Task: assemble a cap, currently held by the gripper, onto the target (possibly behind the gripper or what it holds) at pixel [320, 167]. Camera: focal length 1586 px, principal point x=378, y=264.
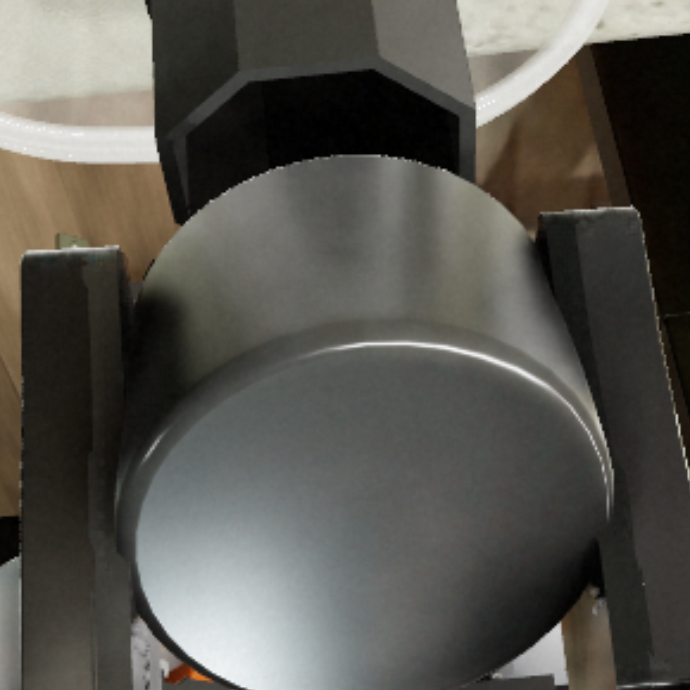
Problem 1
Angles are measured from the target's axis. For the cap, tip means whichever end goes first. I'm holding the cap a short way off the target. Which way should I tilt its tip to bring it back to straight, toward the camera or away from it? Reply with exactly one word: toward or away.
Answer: toward
